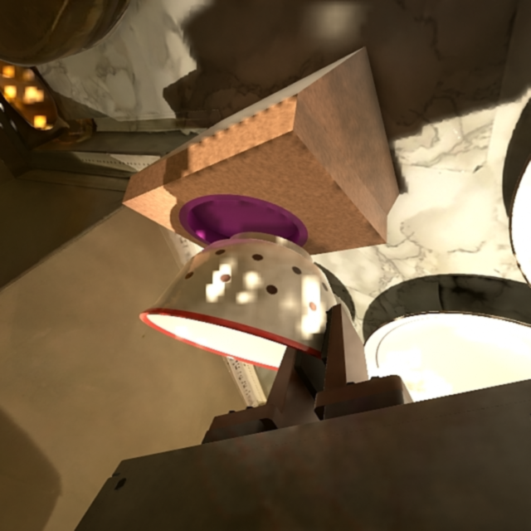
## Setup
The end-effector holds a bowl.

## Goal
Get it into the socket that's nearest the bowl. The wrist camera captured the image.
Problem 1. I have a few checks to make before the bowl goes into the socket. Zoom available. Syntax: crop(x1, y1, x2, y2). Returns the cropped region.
crop(100, 80, 430, 410)
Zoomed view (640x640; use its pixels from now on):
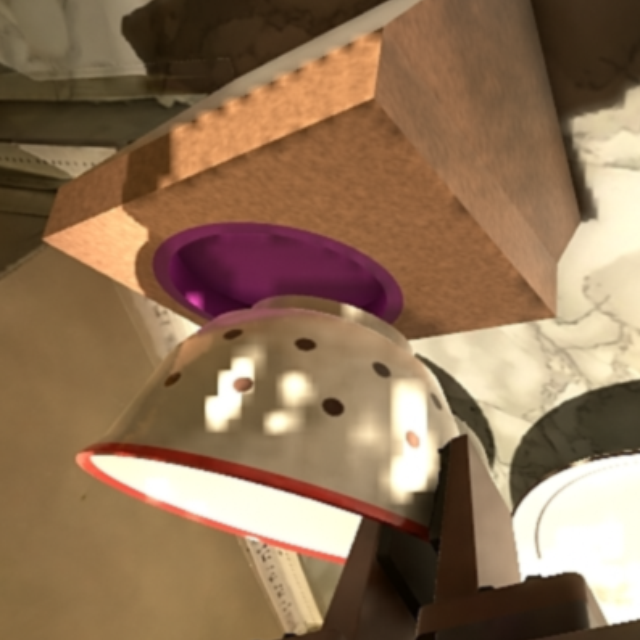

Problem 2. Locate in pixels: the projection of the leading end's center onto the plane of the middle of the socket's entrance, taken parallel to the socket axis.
x=338, y=283

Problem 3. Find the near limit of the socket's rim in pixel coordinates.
x=282, y=235

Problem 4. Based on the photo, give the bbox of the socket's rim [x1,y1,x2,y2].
[168, 233, 387, 337]

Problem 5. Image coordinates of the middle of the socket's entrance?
x=278, y=293

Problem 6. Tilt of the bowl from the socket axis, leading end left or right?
Right

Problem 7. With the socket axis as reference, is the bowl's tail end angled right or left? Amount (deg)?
Left, 7°

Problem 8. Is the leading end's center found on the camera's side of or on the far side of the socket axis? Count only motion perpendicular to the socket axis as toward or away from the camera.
Camera's side

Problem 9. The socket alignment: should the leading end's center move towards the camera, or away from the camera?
Away

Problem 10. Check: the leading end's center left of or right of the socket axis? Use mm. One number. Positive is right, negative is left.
19.6

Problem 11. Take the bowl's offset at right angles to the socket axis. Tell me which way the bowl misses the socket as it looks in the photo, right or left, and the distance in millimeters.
Right, 19.6 millimeters

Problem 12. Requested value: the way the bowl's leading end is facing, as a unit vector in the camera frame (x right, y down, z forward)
[0.26, -0.89, 0.37]

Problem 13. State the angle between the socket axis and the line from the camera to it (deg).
64°

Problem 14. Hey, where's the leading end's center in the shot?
x=330, y=339

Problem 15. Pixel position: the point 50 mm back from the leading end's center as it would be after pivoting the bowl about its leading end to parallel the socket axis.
x=307, y=496

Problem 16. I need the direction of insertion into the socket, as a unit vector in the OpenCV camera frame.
[0.14, -0.92, 0.36]

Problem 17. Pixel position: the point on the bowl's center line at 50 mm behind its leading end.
x=286, y=491
